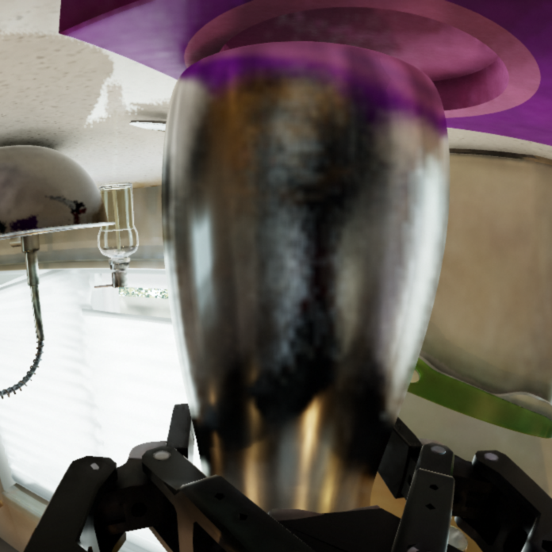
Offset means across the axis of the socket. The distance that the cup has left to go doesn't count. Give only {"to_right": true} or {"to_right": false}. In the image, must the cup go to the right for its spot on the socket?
{"to_right": true}
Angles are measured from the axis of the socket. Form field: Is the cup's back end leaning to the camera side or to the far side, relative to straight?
The back end leans 4.0° to the far side.
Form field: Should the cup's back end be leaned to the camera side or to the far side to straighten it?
The back end should be leaned 4.0° to the camera side.
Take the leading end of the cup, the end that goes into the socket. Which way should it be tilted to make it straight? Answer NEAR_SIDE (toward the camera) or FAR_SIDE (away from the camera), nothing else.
FAR_SIDE
